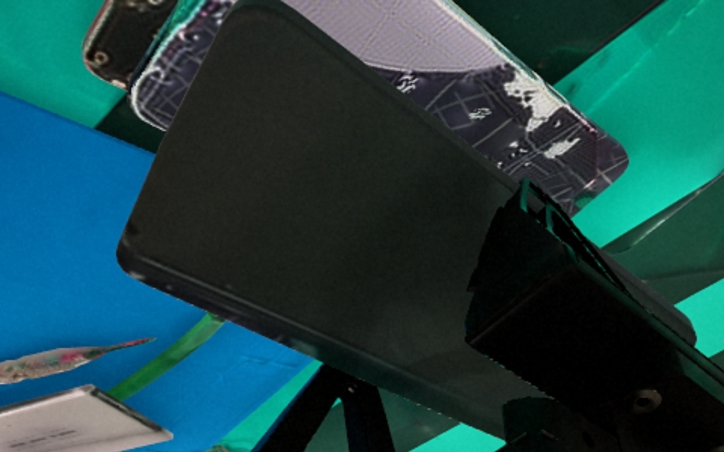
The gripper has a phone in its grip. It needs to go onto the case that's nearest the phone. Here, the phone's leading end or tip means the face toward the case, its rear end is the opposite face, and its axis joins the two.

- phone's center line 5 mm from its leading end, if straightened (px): [446, 302]
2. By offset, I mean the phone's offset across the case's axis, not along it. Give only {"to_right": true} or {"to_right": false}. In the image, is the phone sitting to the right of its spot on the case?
{"to_right": false}
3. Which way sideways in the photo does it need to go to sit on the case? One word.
right
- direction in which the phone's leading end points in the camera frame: [-0.09, -0.72, 0.68]
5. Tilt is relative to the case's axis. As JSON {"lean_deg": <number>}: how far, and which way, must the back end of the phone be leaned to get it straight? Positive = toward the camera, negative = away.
{"lean_deg": -11}
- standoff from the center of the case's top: 54.9 mm
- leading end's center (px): [442, 287]
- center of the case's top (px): [424, 142]
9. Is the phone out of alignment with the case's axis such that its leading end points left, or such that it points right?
right
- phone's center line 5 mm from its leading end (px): [443, 300]
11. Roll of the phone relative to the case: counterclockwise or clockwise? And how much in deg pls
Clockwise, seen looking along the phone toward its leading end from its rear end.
1° counterclockwise
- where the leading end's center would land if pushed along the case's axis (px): [404, 147]
